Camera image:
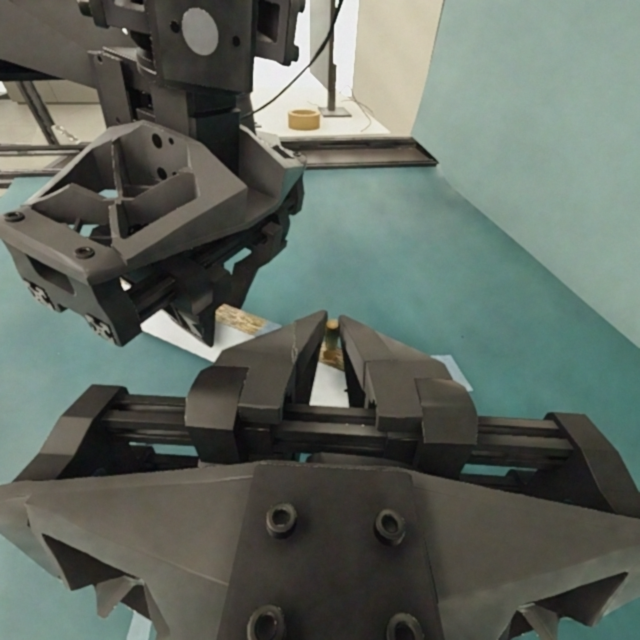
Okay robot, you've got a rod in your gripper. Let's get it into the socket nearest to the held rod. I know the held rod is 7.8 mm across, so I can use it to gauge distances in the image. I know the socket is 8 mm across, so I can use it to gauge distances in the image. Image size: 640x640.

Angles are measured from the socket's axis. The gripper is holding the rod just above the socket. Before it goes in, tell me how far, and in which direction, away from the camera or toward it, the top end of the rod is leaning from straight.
11 degrees, toward the camera
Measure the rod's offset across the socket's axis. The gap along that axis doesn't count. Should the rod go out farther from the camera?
No
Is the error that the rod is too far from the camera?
Yes
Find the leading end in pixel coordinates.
(330, 346)
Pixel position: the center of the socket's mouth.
(329, 354)
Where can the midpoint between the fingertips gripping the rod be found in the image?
(332, 319)
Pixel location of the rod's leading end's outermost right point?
(336, 347)
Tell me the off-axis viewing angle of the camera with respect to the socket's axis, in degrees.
39°
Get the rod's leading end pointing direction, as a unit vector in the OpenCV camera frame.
[-0.01, 0.57, 0.82]
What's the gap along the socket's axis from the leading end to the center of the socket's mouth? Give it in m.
0.0034 m
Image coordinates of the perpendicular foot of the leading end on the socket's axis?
(329, 351)
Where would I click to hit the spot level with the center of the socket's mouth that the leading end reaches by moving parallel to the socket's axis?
(330, 350)
